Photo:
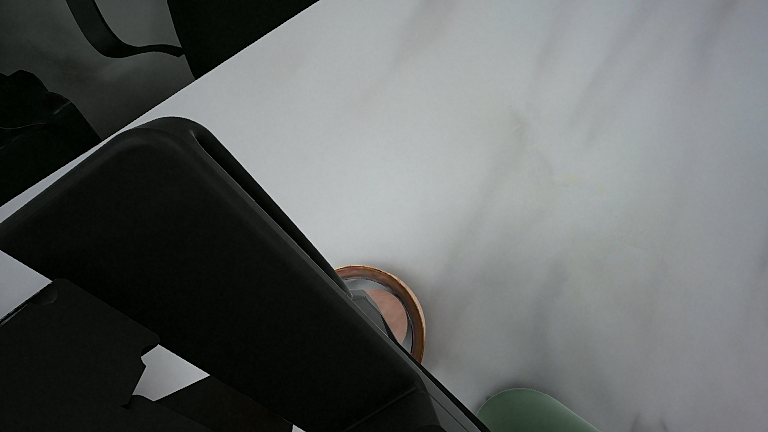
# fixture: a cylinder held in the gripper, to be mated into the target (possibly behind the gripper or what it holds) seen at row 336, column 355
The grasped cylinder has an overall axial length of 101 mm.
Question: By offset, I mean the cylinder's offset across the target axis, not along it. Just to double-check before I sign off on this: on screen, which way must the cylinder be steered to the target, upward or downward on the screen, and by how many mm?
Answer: Downward, 10.2 mm
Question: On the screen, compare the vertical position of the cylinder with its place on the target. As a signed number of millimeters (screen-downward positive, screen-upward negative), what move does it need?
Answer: +10.2 mm
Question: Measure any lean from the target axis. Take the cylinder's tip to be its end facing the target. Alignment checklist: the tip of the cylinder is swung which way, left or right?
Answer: right
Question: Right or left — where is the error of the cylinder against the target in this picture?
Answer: Right
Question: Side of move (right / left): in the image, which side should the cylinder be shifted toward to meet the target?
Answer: Left
